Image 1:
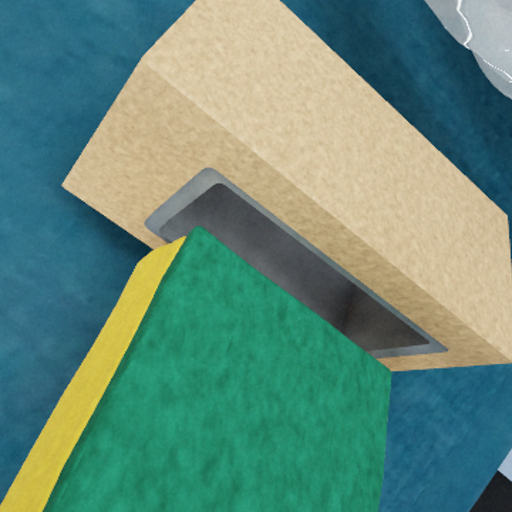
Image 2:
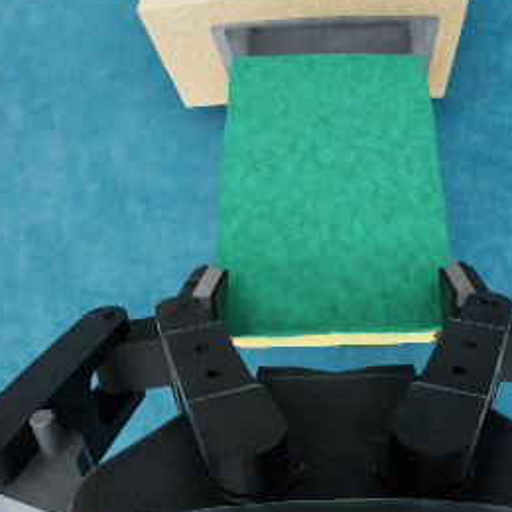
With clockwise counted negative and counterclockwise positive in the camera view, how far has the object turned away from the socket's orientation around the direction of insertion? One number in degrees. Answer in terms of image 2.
-3°

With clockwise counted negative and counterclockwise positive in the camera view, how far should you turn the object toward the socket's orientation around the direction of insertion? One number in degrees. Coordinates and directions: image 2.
+3°

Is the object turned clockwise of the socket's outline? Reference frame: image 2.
Yes.

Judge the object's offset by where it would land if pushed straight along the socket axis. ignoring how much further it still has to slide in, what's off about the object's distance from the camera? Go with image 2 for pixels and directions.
it's too far

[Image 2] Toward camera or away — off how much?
7 mm away from the camera.
